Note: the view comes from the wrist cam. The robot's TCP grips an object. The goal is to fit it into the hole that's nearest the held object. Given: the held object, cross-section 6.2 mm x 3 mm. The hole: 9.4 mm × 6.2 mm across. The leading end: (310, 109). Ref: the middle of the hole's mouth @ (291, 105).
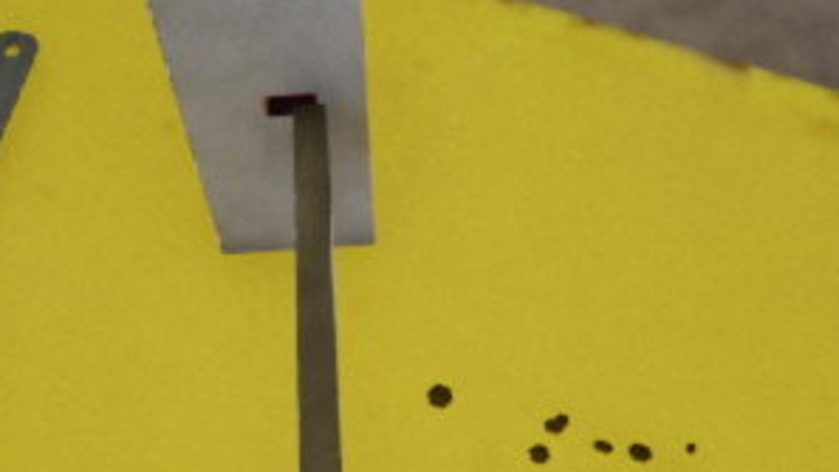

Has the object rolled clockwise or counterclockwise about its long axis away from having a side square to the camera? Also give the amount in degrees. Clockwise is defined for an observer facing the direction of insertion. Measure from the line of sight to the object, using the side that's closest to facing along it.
Unclear from this view: somewhere between 2° clockwise and 32° counterclockwise. A closer look or another angle would help.

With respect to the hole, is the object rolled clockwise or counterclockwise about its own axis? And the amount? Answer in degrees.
Can't tell exactly from this view: probably between 10° clockwise and 24° counterclockwise. A closer look or another angle would help.

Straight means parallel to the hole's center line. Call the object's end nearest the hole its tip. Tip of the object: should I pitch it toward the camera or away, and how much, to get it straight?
Toward, 5°

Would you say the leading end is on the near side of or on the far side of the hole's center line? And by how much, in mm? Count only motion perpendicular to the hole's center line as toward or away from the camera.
0.0 mm

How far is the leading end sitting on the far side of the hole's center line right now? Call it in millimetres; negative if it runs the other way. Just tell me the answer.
0.0

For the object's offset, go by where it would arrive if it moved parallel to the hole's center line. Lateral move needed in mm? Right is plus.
-3.4 mm

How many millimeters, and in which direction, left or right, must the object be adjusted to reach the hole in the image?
3.4 mm, left

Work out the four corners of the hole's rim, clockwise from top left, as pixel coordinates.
(263, 97), (315, 93), (317, 113), (267, 116)

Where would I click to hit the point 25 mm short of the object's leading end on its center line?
(313, 222)

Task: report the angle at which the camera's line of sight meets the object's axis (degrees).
50°

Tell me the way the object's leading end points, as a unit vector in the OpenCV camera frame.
[-0.03, -0.83, 0.56]

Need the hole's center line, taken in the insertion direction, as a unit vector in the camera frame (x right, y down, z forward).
[-0.04, -0.87, 0.49]

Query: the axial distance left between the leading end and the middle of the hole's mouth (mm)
1.0 mm

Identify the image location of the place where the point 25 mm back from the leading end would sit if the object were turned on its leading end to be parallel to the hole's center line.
(314, 228)

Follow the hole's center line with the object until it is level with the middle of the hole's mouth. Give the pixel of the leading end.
(309, 104)
